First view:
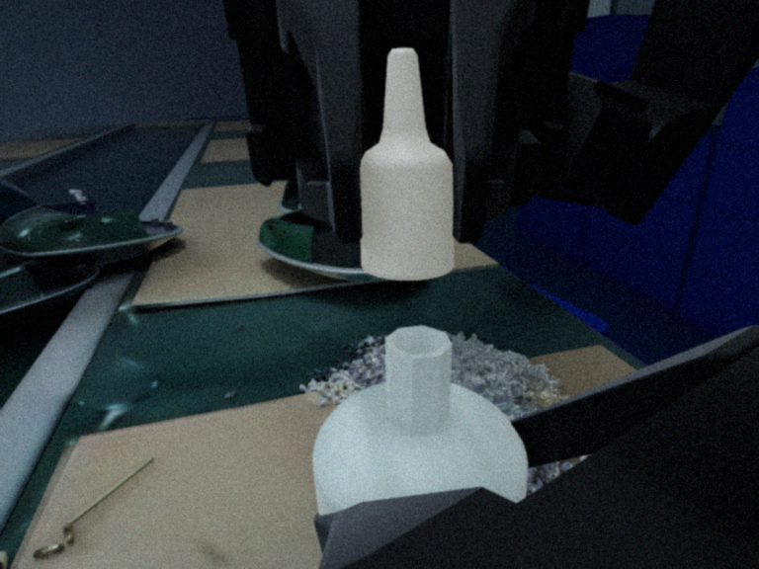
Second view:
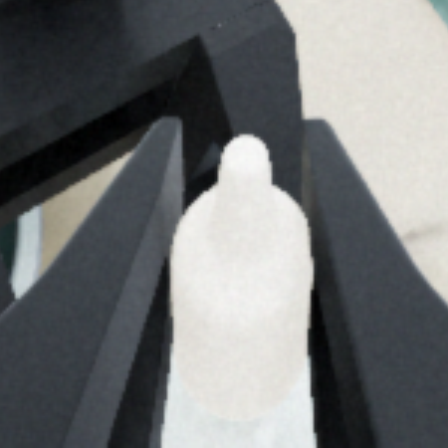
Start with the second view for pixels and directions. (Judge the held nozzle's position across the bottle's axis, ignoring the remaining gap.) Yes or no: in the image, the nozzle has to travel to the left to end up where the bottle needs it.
Yes
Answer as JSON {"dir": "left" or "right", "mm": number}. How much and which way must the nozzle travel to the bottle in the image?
{"dir": "left", "mm": 1.8}
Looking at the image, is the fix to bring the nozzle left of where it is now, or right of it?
The fix is to bring it left.
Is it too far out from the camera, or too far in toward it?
Too far in toward the camera, 1.7 mm.
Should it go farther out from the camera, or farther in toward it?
Farther out from the camera, 1.7 mm.
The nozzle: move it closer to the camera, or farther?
Farther
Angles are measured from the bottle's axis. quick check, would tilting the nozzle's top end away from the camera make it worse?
no
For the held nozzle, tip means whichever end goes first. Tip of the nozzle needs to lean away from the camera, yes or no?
No
